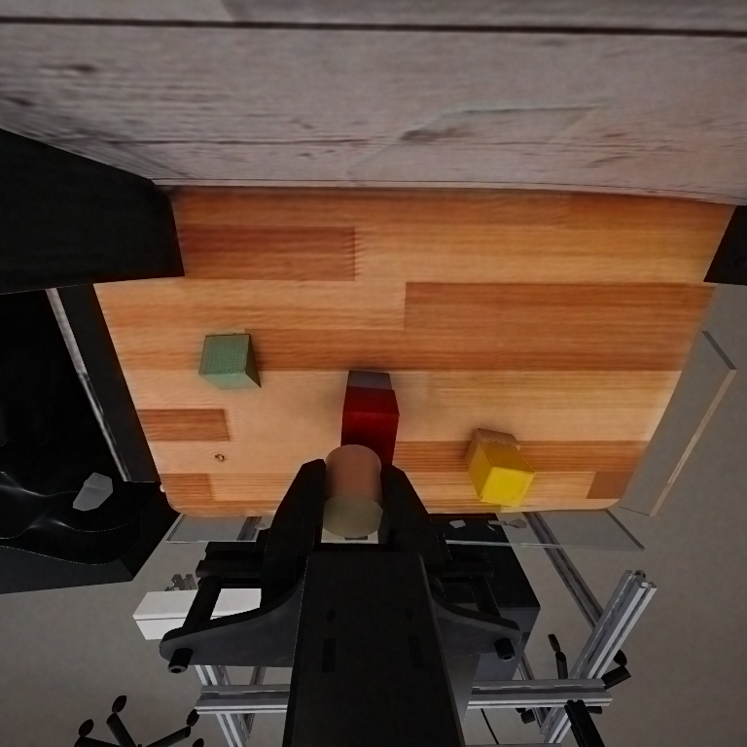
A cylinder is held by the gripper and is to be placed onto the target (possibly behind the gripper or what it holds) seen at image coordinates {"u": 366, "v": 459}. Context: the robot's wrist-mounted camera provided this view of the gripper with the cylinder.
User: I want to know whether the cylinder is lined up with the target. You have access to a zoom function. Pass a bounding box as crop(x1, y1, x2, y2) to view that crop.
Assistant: crop(270, 370, 460, 560)
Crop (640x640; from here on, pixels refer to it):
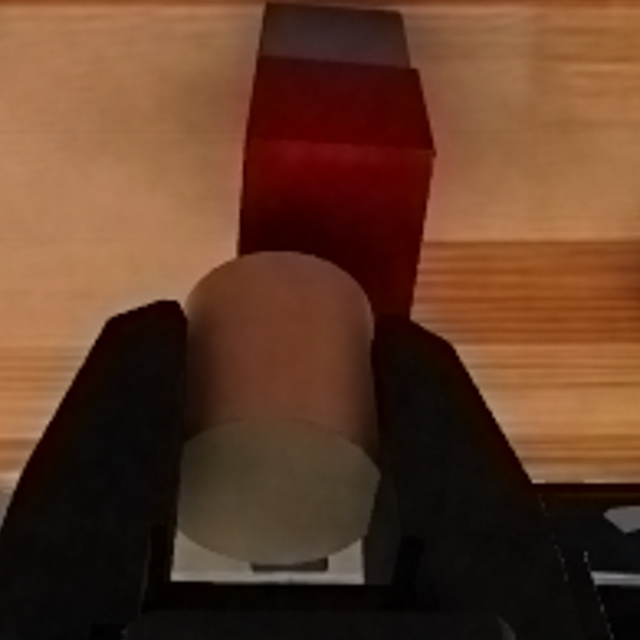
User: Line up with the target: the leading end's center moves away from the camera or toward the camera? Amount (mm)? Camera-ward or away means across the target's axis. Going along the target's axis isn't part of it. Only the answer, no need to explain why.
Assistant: away, 3 mm
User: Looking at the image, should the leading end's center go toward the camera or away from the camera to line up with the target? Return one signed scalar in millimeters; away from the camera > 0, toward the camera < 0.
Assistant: +3
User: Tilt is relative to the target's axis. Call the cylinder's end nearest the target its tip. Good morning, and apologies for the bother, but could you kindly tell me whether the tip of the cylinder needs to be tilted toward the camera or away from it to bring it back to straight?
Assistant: Away
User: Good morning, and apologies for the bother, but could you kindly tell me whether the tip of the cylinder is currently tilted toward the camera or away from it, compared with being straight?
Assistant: Toward
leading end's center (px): (277, 318)
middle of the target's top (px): (323, 303)
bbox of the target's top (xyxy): [224, 138, 437, 443]
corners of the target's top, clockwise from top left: (241, 138), (437, 153), (393, 443), (224, 434)
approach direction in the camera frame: [-0.02, -0.39, 0.92]
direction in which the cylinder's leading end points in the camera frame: [0.00, -0.47, 0.88]
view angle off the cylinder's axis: 46 degrees
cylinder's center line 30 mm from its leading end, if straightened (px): (266, 480)
